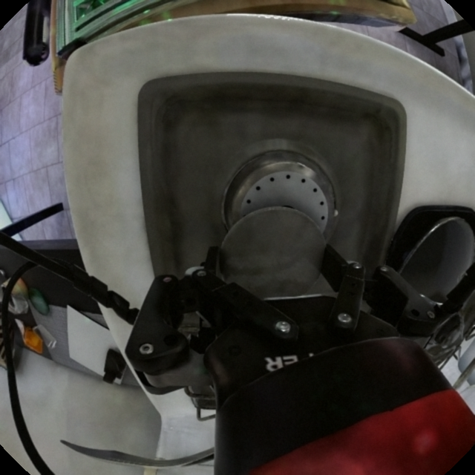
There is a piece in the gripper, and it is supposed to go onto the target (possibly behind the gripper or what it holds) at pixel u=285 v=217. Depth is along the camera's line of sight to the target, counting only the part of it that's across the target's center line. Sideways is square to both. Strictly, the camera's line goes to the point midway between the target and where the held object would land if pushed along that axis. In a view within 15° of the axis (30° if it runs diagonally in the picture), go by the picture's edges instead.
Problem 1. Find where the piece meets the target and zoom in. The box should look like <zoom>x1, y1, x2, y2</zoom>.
<zoom>130, 70, 380, 320</zoom>
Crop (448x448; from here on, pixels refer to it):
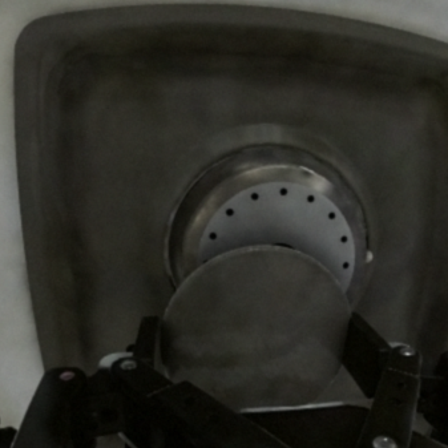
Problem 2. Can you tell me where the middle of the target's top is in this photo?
(279, 264)
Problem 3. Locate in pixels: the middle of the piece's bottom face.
(258, 340)
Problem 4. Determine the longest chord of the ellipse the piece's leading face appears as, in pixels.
192 px
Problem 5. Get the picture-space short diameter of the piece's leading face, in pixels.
169 px
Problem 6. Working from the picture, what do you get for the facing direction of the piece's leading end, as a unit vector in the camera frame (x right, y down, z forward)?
[-0.04, -0.36, 0.93]
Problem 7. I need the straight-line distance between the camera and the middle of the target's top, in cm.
16.2 cm
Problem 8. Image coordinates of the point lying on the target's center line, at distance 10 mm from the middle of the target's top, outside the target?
(284, 271)
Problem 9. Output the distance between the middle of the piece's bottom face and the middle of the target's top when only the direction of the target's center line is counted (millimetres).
8.9 mm
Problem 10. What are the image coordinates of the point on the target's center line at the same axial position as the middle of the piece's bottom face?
(284, 271)
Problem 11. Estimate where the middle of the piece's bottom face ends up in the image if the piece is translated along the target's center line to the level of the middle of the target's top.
(255, 331)
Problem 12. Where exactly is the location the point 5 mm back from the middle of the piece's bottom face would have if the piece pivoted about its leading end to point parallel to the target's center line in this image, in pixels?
(260, 346)
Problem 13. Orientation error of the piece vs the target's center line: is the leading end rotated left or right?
Left
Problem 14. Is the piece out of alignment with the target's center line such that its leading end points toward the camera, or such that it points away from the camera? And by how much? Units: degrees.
0°
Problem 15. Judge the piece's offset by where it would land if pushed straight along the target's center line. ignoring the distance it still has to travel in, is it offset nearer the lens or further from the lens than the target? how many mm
further from the lens, 23.3 mm
